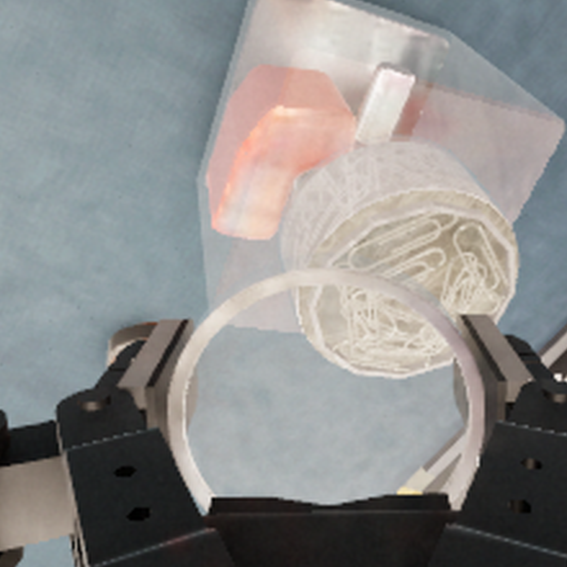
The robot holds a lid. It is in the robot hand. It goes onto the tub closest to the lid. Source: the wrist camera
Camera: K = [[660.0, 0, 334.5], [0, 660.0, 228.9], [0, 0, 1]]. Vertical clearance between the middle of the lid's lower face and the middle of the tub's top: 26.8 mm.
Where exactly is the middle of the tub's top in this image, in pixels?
(415, 299)

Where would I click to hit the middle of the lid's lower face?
(326, 393)

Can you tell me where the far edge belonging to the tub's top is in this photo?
(438, 369)

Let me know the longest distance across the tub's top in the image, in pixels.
216

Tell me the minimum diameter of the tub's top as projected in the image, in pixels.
157

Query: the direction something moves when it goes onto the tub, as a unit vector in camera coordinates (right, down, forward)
[-0.22, -0.53, 0.82]

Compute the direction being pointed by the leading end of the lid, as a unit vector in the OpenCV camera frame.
[-0.02, -0.22, 0.98]

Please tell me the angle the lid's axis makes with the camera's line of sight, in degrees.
27

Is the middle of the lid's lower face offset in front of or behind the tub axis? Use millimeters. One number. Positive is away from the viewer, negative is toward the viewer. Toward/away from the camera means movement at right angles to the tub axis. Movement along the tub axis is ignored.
-10.1

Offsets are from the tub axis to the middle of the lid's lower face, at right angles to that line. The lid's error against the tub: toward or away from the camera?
Toward

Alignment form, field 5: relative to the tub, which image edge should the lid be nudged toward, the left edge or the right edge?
Right edge

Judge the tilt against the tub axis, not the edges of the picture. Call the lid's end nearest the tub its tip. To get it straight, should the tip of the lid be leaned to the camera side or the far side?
Lean it 23° to the camera side.

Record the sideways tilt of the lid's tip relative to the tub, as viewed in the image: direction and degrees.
Right, 4°

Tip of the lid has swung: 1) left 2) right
2
